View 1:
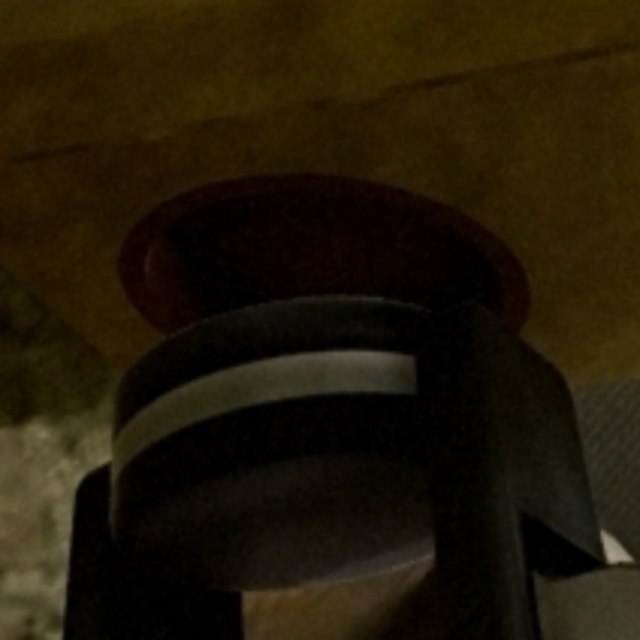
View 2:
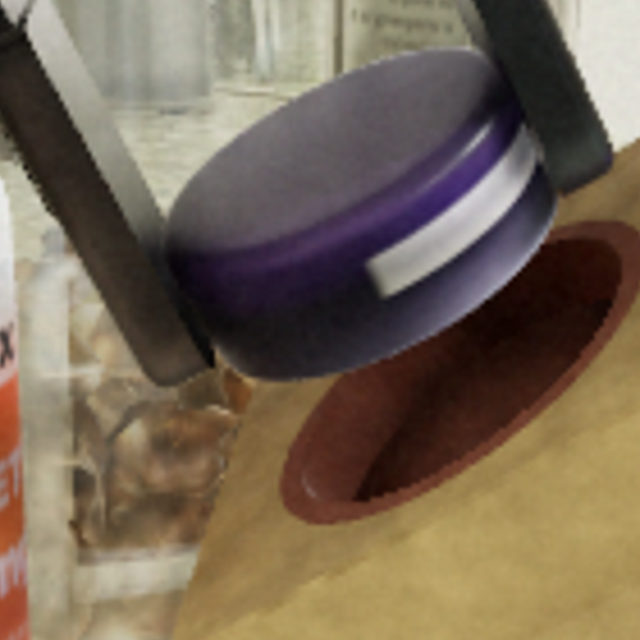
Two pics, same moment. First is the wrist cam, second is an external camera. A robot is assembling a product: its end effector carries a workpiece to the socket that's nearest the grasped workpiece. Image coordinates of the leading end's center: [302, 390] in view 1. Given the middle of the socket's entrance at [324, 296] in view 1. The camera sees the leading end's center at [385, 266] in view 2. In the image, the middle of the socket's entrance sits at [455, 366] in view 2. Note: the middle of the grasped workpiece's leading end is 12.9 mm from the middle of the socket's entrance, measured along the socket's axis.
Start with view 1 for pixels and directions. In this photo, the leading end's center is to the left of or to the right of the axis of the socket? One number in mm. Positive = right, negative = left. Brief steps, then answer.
Leading end at [302, 390], socket at [324, 296]
Gap along the axis ≈ 12.9 mm
Pushed straight in, it lands at [314, 286]
Its miss has a component of 10.6 px left
Scale that way ≈ 8.57 px/mm
Offset = 10.6 / 8.57 = 1.2 mm
Answer: -1.2
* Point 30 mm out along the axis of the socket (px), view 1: [294, 559]
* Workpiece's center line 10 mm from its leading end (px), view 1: [311, 480]
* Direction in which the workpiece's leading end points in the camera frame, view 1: [-0.14, -0.76, 0.63]
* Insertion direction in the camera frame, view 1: [0.06, -0.77, 0.63]
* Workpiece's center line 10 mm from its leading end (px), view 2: [344, 187]
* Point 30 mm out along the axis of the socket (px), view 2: [287, 145]
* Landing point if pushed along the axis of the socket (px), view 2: [454, 357]
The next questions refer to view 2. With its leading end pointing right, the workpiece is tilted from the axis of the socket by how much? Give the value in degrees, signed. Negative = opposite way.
-9
